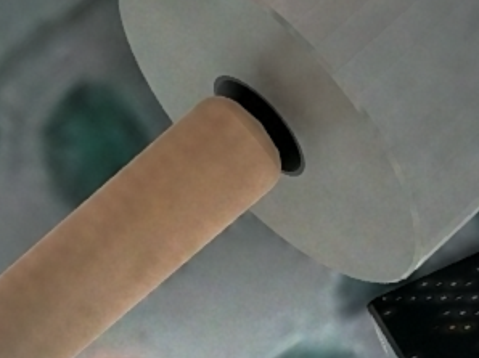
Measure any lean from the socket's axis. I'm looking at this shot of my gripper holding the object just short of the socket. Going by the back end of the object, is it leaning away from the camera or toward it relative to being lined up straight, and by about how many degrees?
Away from the camera, 15°

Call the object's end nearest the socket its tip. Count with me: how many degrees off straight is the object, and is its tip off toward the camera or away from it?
15 degrees, toward the camera.

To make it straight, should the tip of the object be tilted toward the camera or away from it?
The tip should be tilted 15° away from the camera.

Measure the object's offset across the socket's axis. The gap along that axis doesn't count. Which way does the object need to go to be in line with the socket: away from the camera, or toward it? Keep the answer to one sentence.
It needs to go away from the camera.

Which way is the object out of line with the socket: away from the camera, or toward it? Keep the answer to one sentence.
It is out of line toward the camera.
